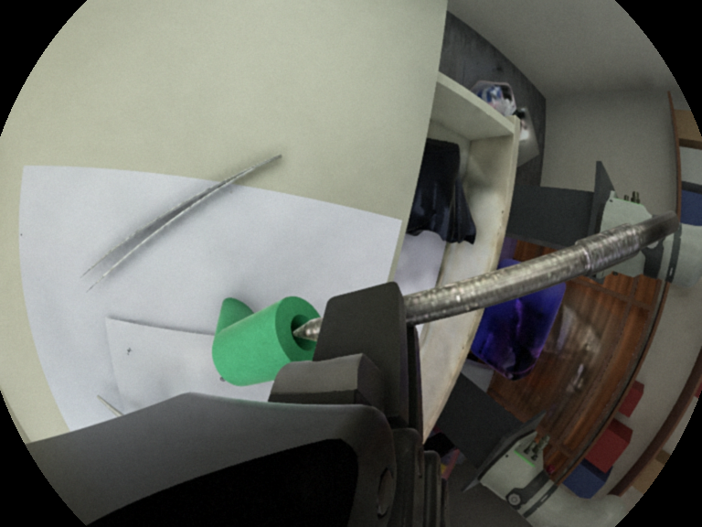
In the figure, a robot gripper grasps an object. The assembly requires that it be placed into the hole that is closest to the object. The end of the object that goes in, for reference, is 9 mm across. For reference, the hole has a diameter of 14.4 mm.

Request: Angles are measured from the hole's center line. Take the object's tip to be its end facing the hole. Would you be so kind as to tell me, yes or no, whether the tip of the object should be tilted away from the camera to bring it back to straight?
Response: Yes
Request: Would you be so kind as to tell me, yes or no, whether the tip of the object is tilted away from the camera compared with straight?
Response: No
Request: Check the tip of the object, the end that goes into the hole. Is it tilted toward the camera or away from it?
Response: Toward the camera
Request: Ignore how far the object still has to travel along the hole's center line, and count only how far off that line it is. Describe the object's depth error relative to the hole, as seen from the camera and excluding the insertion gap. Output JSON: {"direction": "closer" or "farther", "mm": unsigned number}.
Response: {"direction": "closer", "mm": 9}
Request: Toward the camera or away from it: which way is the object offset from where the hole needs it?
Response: Toward
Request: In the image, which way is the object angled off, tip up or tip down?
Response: Tip up
